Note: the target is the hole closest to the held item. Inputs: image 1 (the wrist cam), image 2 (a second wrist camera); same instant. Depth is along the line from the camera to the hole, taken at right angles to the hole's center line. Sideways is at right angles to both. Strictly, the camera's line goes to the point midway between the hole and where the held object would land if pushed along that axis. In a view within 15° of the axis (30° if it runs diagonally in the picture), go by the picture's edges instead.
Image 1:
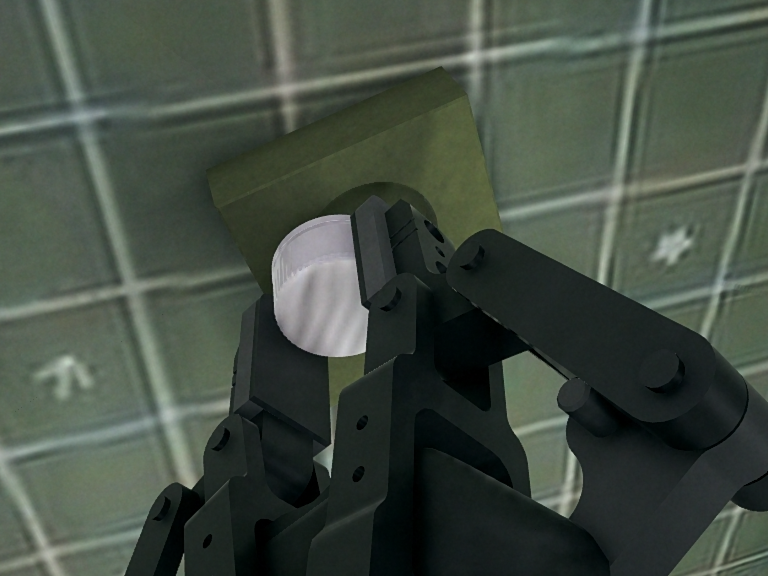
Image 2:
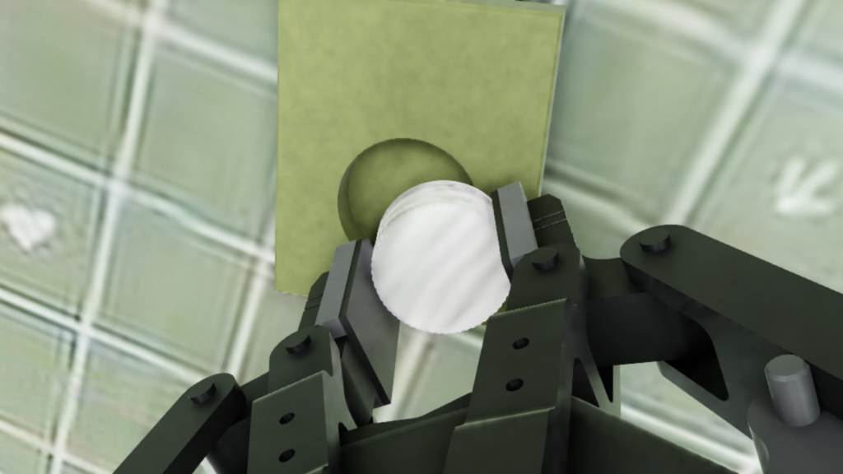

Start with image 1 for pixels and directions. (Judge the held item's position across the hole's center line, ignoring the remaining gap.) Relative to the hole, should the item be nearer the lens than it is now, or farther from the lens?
Farther
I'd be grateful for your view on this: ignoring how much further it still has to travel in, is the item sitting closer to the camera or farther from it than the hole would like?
closer
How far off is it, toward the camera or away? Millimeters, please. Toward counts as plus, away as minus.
+4.5 mm
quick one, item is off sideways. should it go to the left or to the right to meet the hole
to the right
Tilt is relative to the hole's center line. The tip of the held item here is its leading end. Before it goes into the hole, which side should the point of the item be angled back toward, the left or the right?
It should be angled back toward the left.
